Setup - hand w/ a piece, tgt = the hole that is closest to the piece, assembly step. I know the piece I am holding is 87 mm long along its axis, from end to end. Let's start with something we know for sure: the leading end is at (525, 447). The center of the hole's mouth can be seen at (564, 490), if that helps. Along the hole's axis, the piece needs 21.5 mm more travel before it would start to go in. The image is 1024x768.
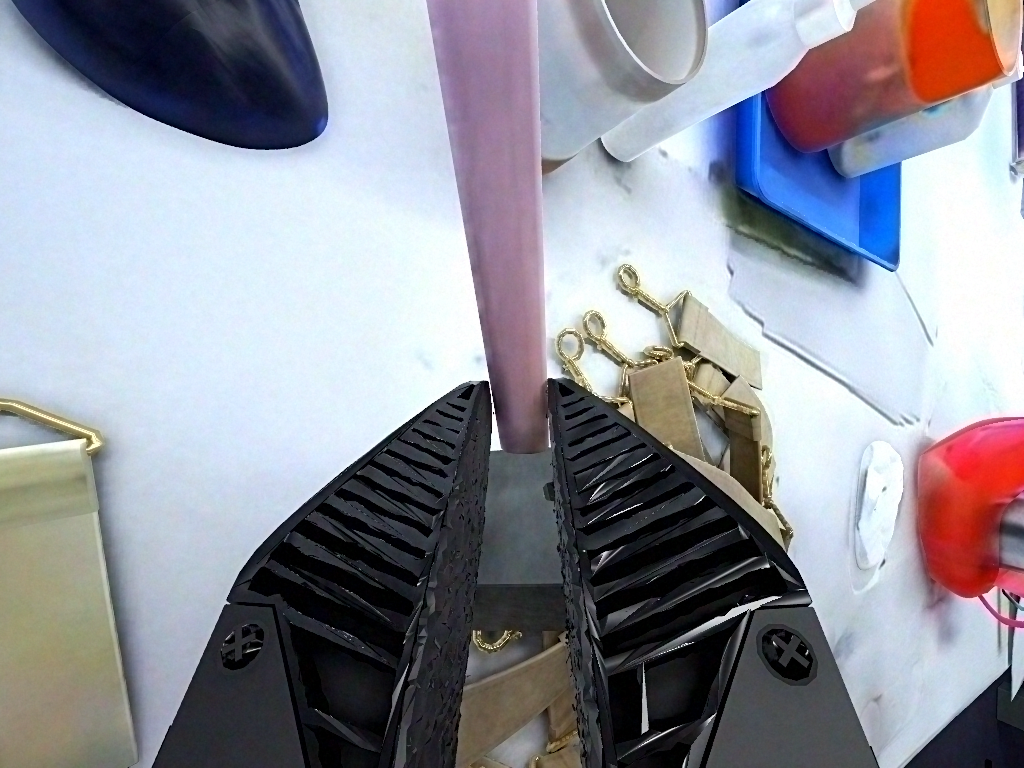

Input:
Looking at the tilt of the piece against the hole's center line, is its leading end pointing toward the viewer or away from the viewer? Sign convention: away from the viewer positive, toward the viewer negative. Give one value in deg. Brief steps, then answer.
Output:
If it were straight, the piece would be seen about 34° from end-on
It's seen about 35° from end-on
Its rear end leans 35 - 34 = 1° away from the viewer, so its leading end points toward the viewer
Final answer: -1
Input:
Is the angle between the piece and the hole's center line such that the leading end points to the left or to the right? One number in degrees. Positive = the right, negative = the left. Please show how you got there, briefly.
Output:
Leading end at (525, 447)
50 mm back along its center line: (508, 273)
If it were straight, that would be at (481, 280)
The difference has a component of 28.0 px to the right
At about 6.03 px/mm, that's 28.0 / 6.03 = 4.6 mm
Its rear end leans asin(4.6 / 50) = 5° that way, so its leading end points to the left
Final answer: -5
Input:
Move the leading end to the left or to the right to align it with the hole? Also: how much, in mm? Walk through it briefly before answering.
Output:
Leading end at (525, 447), hole at (564, 490)
Gap along the axis ≈ 21.5 mm
Pushed straight in, it lands at (536, 489)
Its miss has a component of 28.0 px to the left
Scale that way ≈ 3.52 px/mm
Offset = 28.0 / 3.52 = 8.0 mm
Final answer: right, 8.0 mm
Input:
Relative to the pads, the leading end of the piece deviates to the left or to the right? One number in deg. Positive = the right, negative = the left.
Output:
0
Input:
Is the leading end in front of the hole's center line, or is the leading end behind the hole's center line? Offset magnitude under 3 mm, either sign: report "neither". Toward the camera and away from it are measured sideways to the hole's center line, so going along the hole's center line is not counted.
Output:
neither
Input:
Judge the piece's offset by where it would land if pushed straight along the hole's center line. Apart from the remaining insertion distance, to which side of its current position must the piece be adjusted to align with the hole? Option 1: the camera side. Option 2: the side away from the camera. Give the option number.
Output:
1
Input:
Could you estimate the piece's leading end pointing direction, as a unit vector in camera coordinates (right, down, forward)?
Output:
[0.08, 0.69, 0.72]
